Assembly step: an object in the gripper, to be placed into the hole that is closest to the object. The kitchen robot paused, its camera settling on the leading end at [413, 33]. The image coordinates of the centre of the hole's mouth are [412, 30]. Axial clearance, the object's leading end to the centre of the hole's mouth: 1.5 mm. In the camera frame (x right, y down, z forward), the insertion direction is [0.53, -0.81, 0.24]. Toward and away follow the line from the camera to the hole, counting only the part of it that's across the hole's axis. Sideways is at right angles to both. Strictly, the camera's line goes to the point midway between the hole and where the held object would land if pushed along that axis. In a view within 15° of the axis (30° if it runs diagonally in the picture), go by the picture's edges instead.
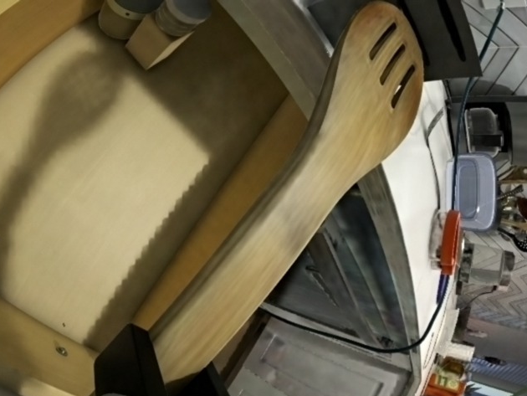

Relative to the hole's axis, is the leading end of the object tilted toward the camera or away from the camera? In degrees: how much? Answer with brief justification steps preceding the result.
Leading end at [413, 33]
50 mm back along its center line: [387, 74]
If it were straight, that would be at [410, 69]
The difference has a component of 12.1 px away from the camera
At about 1.98 px/mm, that's 12.1 / 1.98 = 6.1 mm
Its back end leans asin(6.1 / 50) = 7° that way, so its leading end points toward the camera
So: Toward, 7°
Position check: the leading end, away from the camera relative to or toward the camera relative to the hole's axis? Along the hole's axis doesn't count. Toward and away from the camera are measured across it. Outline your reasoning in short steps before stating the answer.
Leading end at [413, 33], hole at [412, 30]
Gap along the axis ≈ 1.5 mm
Pushed straight in, it lands at [413, 32]
Its miss has a component of 2.2 px away from the camera
Scale that way ≈ 1.58 px/mm
Offset = 2.2 / 1.58 = 1.4 mm
So: Away
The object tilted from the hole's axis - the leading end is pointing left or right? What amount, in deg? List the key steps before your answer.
Leading end at [413, 33]
50 mm back along its center line: [387, 74]
If it were straight, that would be at [410, 69]
The difference has a component of 22.9 px left
At about 2.28 px/mm, that's 22.9 / 2.28 = 10.0 mm
Its back end leans asin(10.0 / 50) = 12° that way, so its leading end points right
So: Right, 12°
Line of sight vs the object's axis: 28°
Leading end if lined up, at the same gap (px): [412, 30]
